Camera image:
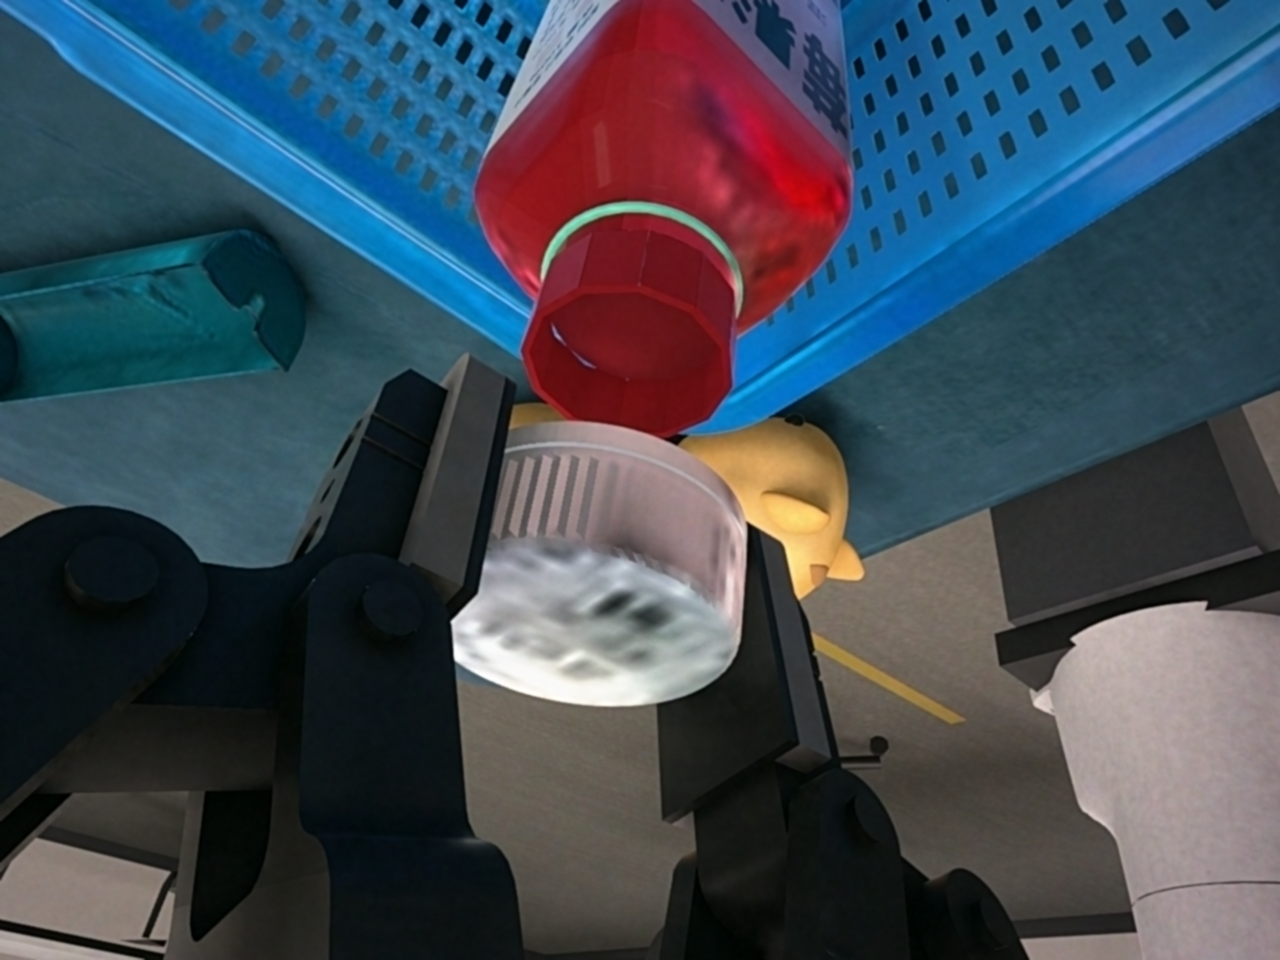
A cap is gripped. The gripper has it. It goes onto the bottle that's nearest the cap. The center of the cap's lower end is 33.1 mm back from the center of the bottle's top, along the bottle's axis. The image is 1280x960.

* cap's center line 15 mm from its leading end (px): (576, 626)
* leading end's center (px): (594, 526)
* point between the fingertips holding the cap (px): (592, 520)
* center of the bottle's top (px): (626, 368)
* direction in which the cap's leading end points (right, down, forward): [0.11, -0.77, 0.63]

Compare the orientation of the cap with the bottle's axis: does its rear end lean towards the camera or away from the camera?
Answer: towards

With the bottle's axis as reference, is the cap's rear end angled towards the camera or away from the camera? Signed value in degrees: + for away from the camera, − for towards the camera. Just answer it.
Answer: -1.7
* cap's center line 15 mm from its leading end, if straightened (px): (575, 627)
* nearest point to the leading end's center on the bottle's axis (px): (594, 540)
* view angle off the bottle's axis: 45.1°

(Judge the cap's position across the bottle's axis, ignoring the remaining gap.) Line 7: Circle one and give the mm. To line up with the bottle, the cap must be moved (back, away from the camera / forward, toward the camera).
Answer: Back, away from the camera, 3.3 mm

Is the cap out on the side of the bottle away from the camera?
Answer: No
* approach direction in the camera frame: [0.12, -0.78, 0.61]
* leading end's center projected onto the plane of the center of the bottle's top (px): (627, 353)

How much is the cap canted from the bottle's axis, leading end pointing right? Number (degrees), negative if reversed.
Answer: -0.6
